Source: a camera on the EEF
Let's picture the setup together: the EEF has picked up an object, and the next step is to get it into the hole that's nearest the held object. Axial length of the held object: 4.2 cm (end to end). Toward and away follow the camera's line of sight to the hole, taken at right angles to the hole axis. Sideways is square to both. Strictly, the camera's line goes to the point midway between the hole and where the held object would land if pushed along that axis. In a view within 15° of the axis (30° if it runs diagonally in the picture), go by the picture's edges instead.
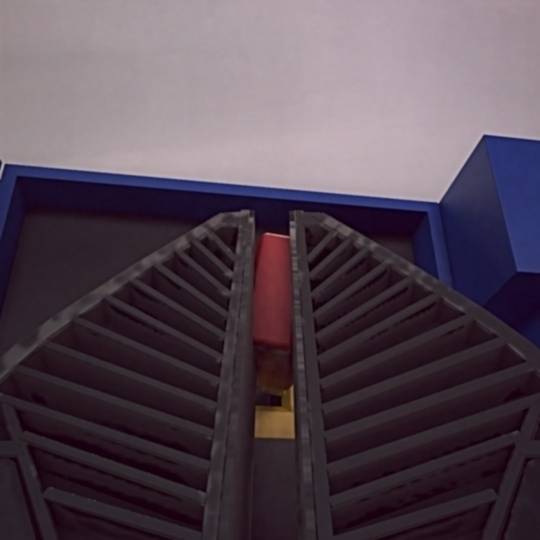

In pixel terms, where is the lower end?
(278, 365)

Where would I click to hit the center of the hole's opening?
(267, 372)

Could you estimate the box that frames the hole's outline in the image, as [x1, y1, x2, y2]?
[248, 336, 288, 409]

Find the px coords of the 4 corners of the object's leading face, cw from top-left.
(273, 335), (295, 339), (284, 397), (261, 392)

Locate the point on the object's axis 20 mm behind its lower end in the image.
(277, 336)

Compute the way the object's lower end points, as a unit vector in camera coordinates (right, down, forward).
[0.02, 0.39, 0.92]

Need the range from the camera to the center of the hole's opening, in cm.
12.1 cm

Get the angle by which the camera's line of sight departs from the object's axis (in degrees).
14

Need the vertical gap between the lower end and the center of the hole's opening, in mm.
3

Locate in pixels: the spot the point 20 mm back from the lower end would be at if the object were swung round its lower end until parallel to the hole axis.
(298, 321)

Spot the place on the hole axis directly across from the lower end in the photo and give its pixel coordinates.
(270, 367)

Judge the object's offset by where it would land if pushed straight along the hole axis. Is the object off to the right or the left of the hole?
It's off to the right.

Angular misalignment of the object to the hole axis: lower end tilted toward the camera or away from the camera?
Away

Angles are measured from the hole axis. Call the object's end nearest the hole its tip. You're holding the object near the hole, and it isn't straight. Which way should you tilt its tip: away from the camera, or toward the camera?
toward

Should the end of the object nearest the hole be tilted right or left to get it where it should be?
left

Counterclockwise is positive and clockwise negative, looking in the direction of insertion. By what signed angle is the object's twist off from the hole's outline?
-11°

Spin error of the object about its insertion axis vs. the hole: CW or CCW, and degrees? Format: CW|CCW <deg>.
CW 11

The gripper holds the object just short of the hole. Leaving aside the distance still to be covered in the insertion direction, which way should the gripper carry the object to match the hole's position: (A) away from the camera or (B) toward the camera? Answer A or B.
B

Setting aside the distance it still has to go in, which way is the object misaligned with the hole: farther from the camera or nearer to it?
Farther

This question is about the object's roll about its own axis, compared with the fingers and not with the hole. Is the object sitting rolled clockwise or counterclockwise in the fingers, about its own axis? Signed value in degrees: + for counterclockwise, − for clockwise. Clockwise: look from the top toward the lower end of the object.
-11
